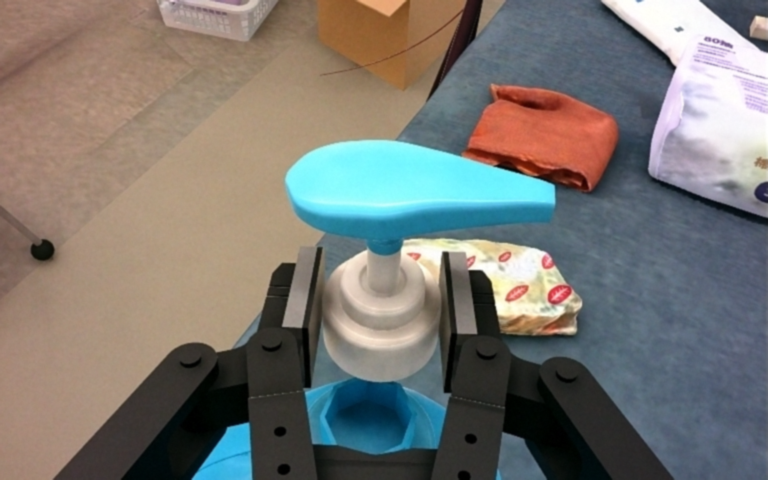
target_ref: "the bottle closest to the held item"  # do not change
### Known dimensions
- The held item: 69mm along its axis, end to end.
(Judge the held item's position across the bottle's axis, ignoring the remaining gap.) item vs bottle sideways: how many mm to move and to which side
2.3 mm, left
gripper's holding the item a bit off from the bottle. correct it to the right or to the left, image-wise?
to the left
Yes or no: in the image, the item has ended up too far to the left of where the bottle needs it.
No
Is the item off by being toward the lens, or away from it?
Away from the lens, 20.3 mm.
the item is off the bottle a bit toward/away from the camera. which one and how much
away, 20.3 mm
